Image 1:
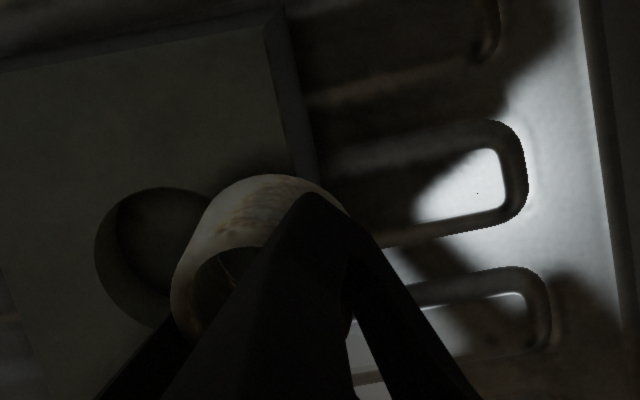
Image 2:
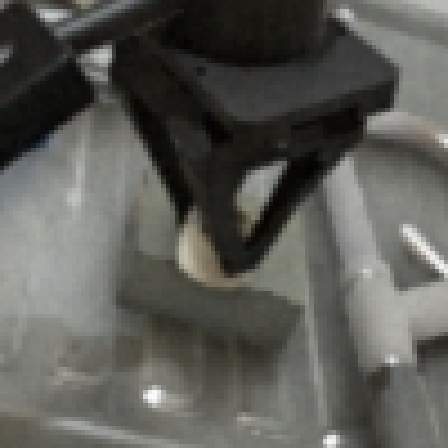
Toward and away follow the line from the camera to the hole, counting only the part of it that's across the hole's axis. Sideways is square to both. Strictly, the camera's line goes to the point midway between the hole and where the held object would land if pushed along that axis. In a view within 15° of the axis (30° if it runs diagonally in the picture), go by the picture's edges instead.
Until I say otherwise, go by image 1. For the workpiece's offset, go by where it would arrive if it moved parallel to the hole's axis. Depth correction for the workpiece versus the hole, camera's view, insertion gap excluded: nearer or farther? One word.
farther

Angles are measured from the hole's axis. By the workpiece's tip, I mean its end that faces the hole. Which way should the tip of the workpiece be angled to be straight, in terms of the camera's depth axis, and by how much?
Away from the camera, 6°

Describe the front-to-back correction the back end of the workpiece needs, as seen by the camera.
Leaning toward the camera

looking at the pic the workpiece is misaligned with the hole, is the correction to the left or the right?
to the left

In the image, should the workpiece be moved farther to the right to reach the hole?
No
